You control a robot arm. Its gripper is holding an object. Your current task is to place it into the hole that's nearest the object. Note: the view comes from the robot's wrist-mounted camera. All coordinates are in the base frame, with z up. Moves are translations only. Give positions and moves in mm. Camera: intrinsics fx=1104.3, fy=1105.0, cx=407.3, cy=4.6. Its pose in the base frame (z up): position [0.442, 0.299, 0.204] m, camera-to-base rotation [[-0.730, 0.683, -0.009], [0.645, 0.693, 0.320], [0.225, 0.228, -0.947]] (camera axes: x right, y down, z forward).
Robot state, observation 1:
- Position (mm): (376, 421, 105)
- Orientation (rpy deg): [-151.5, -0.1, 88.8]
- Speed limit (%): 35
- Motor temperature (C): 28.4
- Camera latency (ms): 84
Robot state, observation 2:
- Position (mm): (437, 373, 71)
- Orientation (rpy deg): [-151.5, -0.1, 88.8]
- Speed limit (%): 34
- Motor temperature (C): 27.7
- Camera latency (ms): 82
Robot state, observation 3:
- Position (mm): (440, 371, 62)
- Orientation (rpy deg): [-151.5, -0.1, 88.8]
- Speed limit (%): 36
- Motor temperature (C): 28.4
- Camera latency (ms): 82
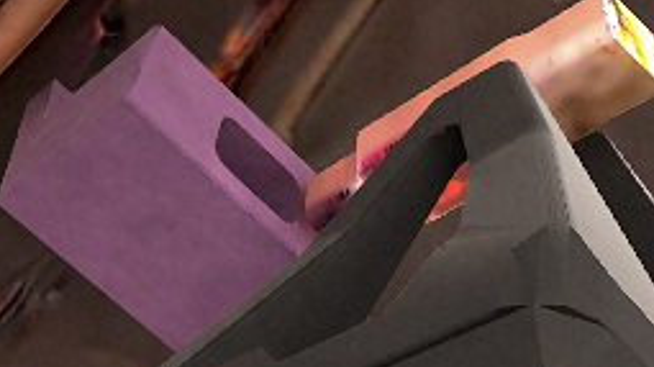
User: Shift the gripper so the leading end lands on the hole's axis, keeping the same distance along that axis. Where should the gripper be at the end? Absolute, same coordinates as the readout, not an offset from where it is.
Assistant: (440, 357, 62)

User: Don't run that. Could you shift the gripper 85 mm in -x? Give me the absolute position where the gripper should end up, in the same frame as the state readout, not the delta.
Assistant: (355, 371, 62)

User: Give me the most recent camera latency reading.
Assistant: 82 ms
